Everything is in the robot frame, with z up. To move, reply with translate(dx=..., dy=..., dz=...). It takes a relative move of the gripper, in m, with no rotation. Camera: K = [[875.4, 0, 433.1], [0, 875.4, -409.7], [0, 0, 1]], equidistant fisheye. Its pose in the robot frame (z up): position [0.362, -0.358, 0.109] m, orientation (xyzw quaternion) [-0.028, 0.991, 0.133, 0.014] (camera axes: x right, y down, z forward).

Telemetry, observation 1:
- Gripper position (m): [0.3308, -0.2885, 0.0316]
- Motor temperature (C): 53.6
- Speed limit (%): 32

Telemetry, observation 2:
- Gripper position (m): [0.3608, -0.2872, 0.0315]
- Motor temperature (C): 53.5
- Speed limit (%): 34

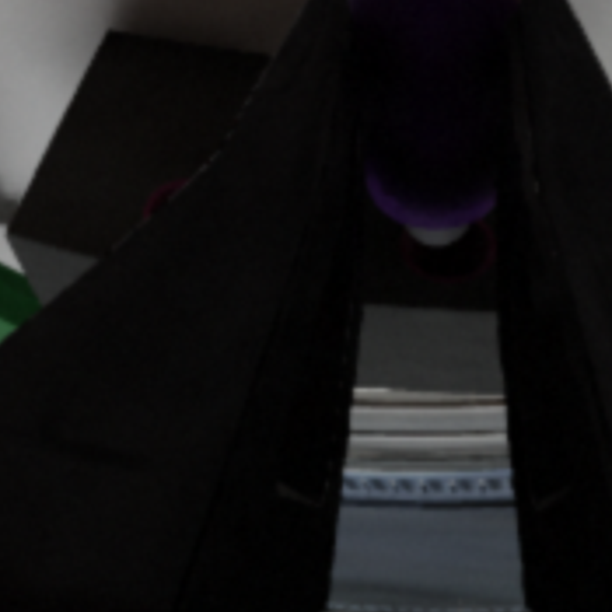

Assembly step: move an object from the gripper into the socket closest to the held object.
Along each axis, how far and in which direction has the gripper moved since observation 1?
[0.0300, 0.0013, -0.0001]

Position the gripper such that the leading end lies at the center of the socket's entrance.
translate(dx=-0.0018, dy=0.0046, dz=-0.0001)
